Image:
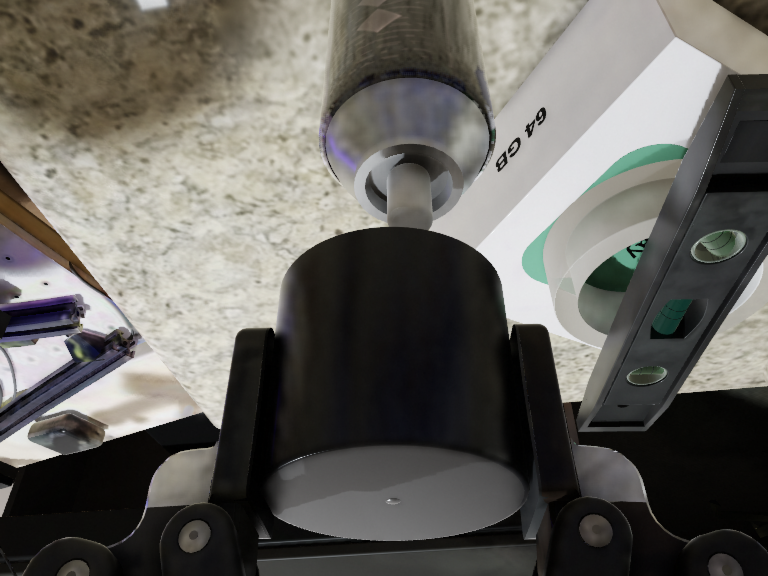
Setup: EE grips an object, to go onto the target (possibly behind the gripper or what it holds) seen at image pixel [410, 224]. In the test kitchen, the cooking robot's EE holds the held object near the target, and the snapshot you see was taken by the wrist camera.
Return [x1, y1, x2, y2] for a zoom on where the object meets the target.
[230, 110, 600, 480]
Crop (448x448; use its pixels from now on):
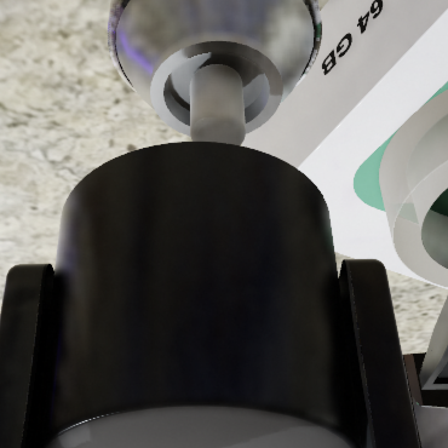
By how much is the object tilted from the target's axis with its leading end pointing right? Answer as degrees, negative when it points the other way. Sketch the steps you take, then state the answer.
Leading end at (195, 231)
30 mm back along its center line: (196, 374)
If it were straight, that would be at (197, 373)
The difference has a component of 0.9 px left
At about 5.93 px/mm, that's 0.9 / 5.93 = 0.2 mm
Its rear end leans asin(0.2 / 30) = 0° that way
=> 0
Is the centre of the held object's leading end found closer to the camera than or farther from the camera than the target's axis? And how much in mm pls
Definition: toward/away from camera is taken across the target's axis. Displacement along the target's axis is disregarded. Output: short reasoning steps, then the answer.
Leading end at (195, 231), target at (218, 138)
Gap along the axis ≈ 26.7 mm
Pushed straight on, it lands at (194, 132)
Its miss has a component of 6.6 px closer to the camera
Scale that way ≈ 3.29 px/mm
Offset = 6.6 / 3.29 = 2.0 mm
=> 2.0 mm closer
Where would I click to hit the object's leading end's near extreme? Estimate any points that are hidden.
(190, 139)
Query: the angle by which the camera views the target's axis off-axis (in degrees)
46
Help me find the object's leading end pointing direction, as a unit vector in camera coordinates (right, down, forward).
[0.00, -0.79, 0.61]
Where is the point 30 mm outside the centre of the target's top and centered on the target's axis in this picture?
(222, 251)
